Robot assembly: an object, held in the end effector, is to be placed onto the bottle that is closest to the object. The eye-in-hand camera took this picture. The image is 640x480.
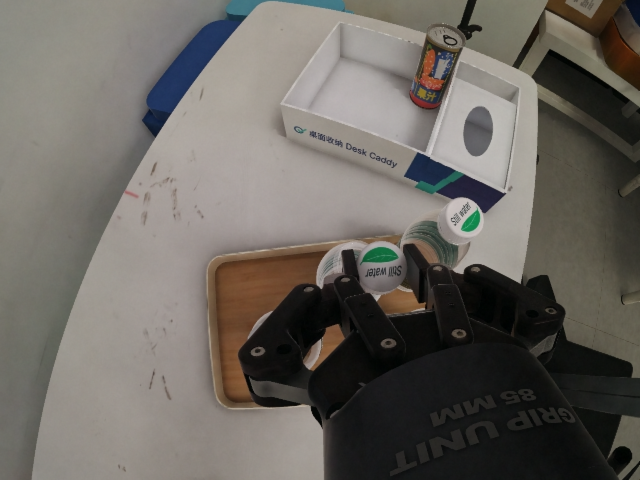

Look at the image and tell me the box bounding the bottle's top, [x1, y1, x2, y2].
[338, 240, 376, 277]

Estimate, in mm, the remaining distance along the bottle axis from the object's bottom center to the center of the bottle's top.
Can't tell exactly from nearly end-on: roughly 0 to 13 mm. A look from the side would settle it.

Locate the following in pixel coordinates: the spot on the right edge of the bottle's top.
(376, 258)

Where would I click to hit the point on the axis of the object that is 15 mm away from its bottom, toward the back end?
(381, 266)

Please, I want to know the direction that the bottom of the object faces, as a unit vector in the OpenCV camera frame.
[0.06, 0.25, 0.97]

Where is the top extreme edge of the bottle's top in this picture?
(356, 240)

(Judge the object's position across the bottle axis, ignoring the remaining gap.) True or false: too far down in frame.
True

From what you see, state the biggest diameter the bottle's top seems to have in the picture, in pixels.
39 px

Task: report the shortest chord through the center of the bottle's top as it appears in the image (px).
37 px

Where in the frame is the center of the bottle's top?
(357, 258)

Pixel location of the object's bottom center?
(379, 270)

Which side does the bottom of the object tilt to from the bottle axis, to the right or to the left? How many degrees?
Right, 2°

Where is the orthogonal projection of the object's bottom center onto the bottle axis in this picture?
(357, 257)

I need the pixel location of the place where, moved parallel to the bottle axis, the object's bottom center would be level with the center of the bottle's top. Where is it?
(378, 270)

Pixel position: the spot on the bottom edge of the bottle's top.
(358, 278)
